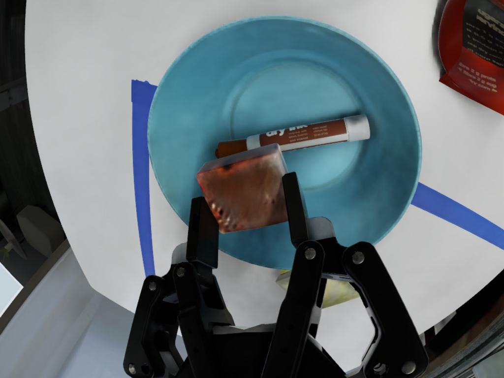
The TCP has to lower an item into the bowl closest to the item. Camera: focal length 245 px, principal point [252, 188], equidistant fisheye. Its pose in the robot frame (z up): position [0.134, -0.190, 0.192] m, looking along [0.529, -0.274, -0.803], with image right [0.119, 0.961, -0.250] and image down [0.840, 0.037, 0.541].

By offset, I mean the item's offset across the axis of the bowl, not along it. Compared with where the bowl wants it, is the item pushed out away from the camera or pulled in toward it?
Pushed out

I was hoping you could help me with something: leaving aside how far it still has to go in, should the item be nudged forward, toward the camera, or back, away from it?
forward

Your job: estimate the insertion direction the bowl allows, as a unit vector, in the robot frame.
[0.00, 0.00, -1.00]

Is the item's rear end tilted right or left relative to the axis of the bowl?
right

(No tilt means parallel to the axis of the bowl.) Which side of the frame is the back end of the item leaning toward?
Right

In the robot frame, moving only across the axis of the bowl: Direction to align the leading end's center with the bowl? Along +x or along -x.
-x

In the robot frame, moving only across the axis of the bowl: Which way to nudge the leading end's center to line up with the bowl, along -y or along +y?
+y
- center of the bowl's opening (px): [274, 174]
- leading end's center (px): [249, 184]
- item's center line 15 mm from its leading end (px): [244, 200]
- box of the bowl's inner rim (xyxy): [150, 20, 418, 268]
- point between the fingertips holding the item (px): [247, 190]
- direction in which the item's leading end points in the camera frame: [0.15, -0.56, 0.81]
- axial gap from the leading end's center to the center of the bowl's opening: 6 mm
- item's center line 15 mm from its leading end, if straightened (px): [241, 199]
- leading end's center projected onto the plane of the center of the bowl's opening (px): [251, 179]
